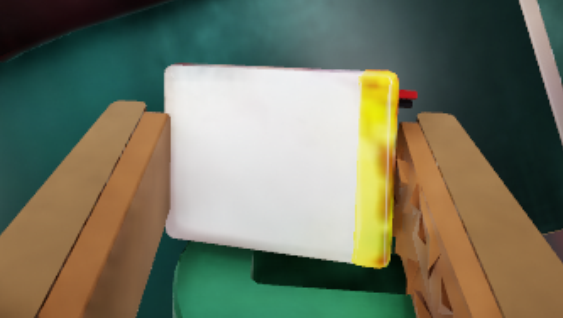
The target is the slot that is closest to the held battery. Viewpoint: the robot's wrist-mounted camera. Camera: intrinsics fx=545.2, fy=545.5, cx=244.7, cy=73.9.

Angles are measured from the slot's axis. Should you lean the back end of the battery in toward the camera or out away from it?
toward

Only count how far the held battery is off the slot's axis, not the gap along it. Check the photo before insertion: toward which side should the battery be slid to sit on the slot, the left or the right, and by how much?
The right, 12.4 mm

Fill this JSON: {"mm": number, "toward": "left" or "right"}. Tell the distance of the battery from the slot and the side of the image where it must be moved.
{"mm": 12.4, "toward": "right"}

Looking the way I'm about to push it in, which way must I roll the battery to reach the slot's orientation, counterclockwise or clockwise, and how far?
Counterclockwise, 12°.

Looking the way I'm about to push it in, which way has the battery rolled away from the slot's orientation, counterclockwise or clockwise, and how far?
Clockwise, 12°.

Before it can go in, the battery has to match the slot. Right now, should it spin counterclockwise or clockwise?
counterclockwise

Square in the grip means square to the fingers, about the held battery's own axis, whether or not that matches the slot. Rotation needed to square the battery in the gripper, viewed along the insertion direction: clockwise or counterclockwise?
Counterclockwise
